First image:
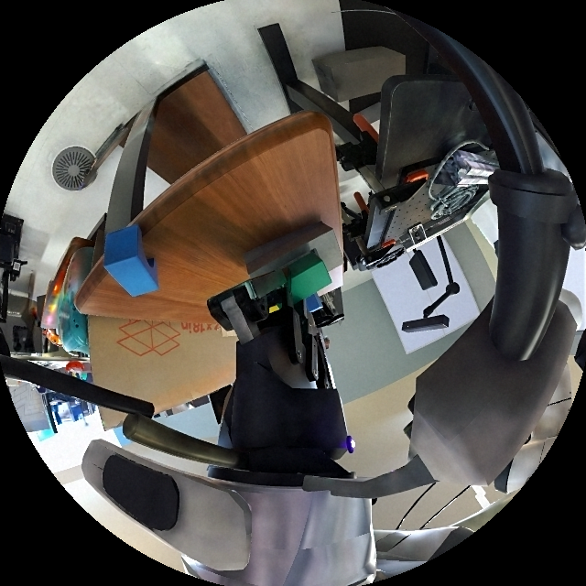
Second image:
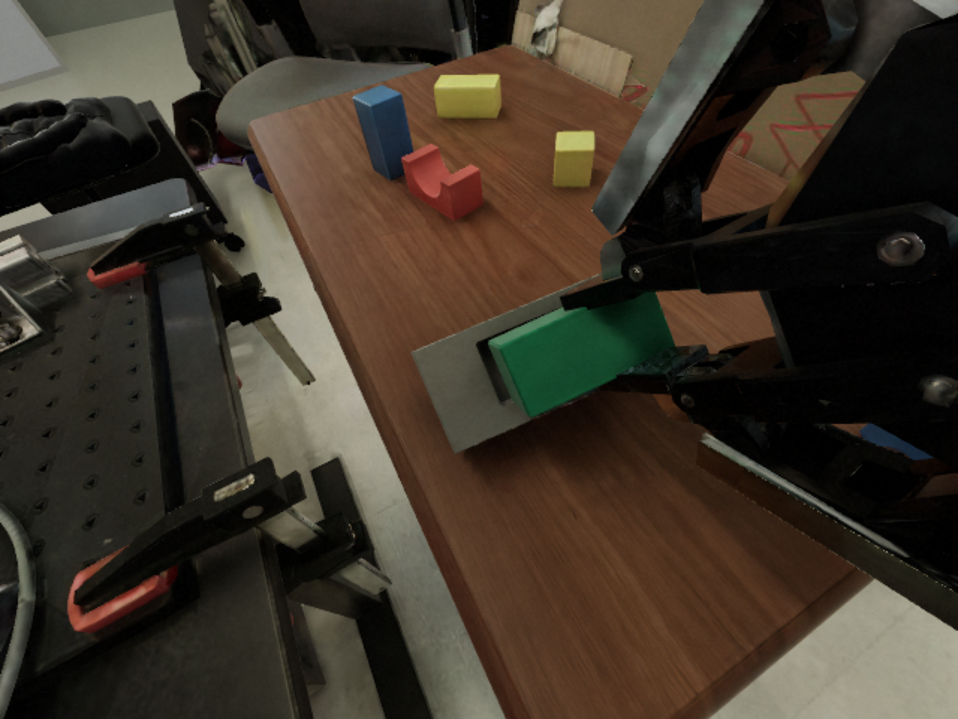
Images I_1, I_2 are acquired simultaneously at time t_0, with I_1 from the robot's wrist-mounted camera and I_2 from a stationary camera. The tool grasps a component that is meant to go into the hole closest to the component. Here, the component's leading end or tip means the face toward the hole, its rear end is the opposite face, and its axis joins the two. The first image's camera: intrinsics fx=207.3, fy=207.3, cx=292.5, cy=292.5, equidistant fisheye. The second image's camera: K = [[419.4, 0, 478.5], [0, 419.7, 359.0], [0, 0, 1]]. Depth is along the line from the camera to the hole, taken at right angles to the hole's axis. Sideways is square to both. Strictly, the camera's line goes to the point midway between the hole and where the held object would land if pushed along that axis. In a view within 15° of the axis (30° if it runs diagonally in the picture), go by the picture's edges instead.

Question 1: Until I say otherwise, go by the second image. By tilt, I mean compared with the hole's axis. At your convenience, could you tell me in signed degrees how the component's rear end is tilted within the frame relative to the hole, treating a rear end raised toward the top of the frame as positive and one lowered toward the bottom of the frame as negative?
-4°
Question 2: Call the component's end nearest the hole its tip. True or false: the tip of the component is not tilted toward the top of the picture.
False
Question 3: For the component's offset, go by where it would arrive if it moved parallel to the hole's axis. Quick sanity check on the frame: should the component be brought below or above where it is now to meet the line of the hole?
Below
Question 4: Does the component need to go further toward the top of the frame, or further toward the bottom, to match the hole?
Further toward the bottom
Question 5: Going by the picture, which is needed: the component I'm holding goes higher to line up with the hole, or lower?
lower
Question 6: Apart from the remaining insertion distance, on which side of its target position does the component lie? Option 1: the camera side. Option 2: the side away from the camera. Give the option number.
2
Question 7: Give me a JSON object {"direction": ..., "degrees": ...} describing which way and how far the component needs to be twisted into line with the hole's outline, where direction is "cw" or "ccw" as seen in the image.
{"direction": "cw", "degrees": 2}
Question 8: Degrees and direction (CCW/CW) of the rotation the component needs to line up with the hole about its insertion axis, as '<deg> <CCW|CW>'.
2 CW
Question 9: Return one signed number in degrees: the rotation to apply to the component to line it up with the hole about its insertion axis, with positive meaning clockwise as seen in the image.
2
